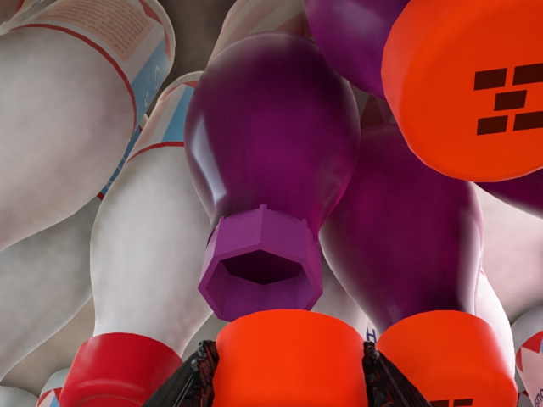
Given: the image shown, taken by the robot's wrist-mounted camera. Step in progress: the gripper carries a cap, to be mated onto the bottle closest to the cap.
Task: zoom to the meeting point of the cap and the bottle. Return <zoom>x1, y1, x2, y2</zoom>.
<zoom>90, 87, 410, 407</zoom>
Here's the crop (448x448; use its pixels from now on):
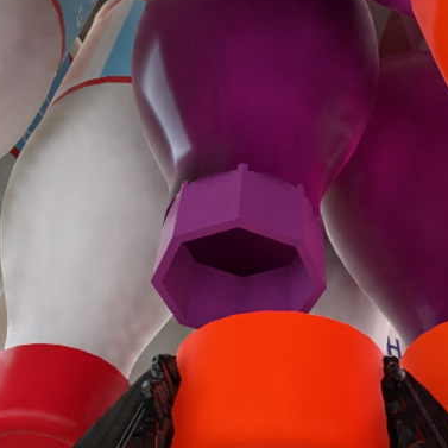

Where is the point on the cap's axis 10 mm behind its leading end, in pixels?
(279, 439)

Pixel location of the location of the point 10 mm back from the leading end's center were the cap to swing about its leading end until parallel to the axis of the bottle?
(279, 433)

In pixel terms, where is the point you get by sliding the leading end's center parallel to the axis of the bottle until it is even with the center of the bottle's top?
(280, 335)

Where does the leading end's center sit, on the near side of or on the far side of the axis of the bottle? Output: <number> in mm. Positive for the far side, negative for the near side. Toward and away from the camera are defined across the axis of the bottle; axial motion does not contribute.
+10.6

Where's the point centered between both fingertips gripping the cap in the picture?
(279, 393)

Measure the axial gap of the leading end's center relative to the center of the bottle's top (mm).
6.2 mm

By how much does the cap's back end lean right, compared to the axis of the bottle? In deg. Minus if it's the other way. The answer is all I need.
0

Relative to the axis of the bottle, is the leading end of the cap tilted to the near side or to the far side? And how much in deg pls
near side, 8°

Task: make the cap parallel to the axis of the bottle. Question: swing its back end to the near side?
yes

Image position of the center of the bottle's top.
(237, 285)

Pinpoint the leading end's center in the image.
(280, 369)
